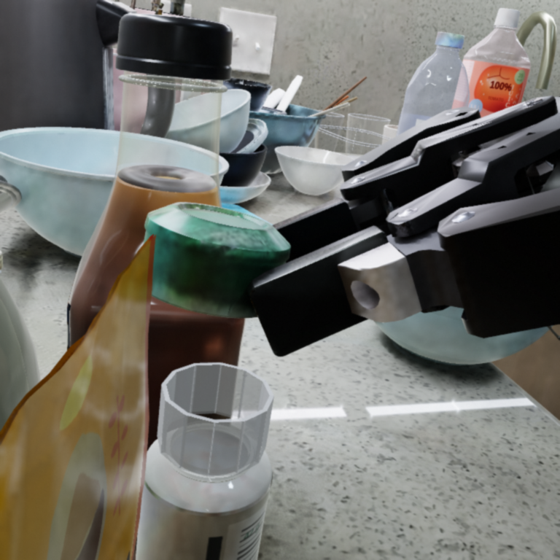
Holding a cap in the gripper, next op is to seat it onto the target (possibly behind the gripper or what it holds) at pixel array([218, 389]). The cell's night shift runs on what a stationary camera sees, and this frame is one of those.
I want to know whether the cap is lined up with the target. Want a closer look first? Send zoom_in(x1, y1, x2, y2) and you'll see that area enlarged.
zoom_in(20, 200, 330, 510)
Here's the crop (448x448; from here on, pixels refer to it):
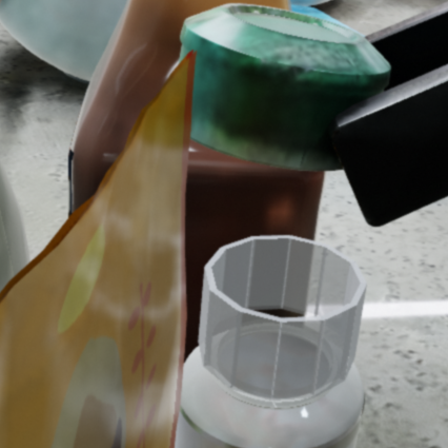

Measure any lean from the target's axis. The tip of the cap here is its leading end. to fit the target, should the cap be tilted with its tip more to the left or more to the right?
right

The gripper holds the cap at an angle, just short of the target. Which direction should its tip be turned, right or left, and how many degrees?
Right, 5 degrees

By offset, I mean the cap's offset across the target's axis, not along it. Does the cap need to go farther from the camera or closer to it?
Closer to the camera, by 1.4 mm.

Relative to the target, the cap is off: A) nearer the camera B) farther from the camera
B

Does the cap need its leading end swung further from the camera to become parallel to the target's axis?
yes

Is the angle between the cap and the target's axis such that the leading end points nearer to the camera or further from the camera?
nearer

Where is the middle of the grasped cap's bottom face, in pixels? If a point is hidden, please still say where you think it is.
(269, 135)

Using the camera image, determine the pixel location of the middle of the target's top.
(286, 274)

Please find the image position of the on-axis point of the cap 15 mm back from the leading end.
(284, 62)

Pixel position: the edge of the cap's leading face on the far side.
(273, 109)

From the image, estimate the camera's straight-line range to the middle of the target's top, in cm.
18.8 cm

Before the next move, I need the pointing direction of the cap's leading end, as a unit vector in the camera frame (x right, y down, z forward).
[-0.23, 0.94, 0.25]

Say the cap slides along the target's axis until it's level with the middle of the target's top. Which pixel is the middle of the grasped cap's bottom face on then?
(254, 267)
